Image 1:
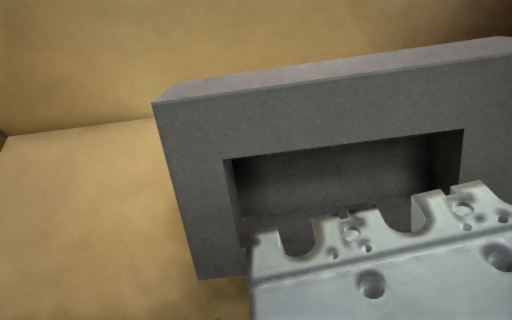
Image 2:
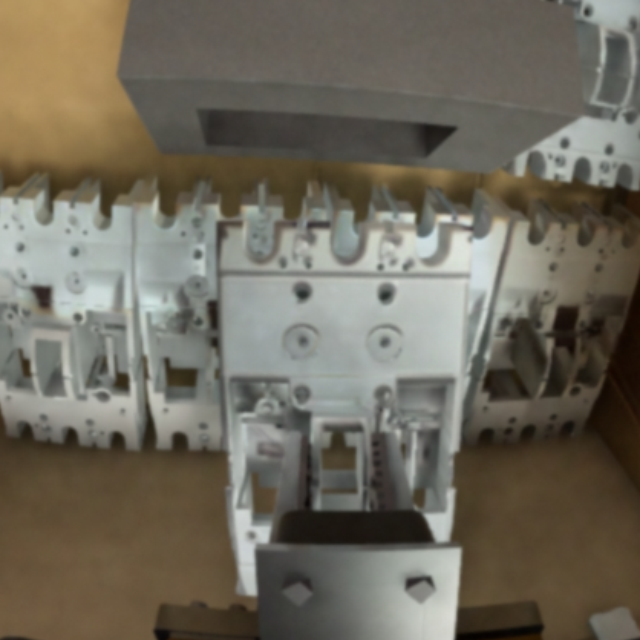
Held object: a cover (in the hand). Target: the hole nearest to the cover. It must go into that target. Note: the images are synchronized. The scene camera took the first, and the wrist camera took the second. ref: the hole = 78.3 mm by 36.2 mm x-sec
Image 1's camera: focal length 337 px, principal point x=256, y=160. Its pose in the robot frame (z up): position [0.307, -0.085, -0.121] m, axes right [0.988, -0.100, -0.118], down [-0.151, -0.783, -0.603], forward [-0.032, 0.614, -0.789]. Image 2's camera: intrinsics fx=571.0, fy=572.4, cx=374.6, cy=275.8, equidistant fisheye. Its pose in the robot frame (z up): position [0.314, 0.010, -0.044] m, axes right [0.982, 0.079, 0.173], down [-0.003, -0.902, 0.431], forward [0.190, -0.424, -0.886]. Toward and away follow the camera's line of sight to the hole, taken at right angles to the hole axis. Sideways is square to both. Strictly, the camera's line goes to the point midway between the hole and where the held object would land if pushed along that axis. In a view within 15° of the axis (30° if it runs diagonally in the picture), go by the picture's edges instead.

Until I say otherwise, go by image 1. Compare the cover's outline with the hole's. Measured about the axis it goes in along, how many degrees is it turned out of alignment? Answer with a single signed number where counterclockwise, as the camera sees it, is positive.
+7 degrees

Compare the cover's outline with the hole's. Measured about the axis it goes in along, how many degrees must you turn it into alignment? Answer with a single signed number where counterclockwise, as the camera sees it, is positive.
-7 degrees

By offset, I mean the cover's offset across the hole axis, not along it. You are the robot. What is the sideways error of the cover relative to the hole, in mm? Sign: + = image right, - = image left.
+6.3 mm

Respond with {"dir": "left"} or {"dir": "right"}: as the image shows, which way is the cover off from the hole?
{"dir": "right"}

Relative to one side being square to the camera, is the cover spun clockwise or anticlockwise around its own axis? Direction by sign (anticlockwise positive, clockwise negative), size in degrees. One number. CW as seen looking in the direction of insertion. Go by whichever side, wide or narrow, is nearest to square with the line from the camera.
-16

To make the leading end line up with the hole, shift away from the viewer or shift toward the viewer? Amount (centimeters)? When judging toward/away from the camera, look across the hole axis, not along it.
Toward, 0.44 cm

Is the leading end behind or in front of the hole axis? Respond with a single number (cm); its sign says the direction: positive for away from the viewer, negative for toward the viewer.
0.44

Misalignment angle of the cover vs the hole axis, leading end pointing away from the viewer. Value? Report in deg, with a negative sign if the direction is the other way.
-12

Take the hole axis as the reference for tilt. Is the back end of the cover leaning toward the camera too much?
No
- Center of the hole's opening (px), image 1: x=342, y=193
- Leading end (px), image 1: x=394, y=243
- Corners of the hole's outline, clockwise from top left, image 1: x=222, y=159, x=464, y=128, x=454, y=224, x=239, y=248
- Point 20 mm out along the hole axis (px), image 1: x=358, y=226
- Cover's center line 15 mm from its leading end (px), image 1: x=419, y=292
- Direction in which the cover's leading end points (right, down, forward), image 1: [-0.05, -0.56, 0.83]
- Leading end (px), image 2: x=344, y=220
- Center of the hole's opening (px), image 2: x=323, y=134
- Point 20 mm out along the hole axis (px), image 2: x=321, y=195
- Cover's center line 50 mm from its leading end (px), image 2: x=341, y=374
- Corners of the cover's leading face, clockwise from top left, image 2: x=216, y=220, x=235, y=217, x=450, y=222, x=473, y=226
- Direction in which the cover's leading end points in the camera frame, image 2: [0.03, -0.99, -0.13]
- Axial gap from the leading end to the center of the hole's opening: 2.75 cm
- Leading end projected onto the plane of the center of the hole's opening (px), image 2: x=346, y=137
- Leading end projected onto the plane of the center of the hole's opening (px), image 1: x=365, y=194
